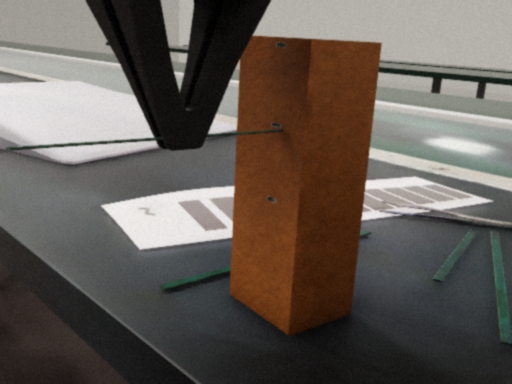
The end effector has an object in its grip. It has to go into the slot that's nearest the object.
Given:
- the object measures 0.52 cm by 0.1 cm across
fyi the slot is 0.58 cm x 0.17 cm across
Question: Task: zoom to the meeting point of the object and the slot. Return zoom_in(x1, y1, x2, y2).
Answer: zoom_in(210, 70, 310, 170)
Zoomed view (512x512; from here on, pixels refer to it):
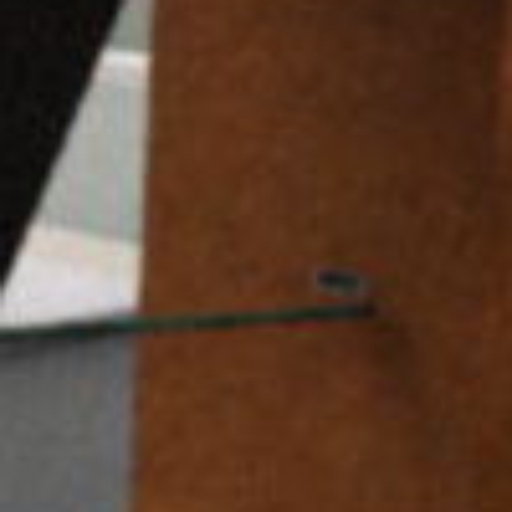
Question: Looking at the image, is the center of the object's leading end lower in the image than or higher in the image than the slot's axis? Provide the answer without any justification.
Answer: Lower
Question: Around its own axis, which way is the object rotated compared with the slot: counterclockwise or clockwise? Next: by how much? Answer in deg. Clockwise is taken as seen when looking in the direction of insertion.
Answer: Unclear from this view: probably between 6° counterclockwise and 37° counterclockwise. I'd look again from closer, or from another side.
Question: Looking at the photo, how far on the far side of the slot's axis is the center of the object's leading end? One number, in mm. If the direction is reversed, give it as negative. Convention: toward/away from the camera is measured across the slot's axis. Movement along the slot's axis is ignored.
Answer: -2.7
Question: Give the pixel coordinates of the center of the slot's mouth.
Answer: (338, 283)
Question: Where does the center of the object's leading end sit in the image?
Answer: (355, 311)
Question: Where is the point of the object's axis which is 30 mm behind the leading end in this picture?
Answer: (54, 331)
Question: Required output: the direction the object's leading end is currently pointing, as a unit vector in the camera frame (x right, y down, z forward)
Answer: [0.80, -0.12, 0.59]
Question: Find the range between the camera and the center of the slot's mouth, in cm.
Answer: 23.8 cm
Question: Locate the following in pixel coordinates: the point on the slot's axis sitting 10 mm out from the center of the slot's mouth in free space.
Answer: (243, 289)
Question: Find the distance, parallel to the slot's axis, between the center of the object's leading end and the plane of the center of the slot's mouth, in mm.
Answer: 0.6 mm
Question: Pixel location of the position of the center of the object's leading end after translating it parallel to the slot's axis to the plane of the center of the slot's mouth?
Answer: (360, 310)
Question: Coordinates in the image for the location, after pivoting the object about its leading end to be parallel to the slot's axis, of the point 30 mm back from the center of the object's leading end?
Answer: (55, 333)
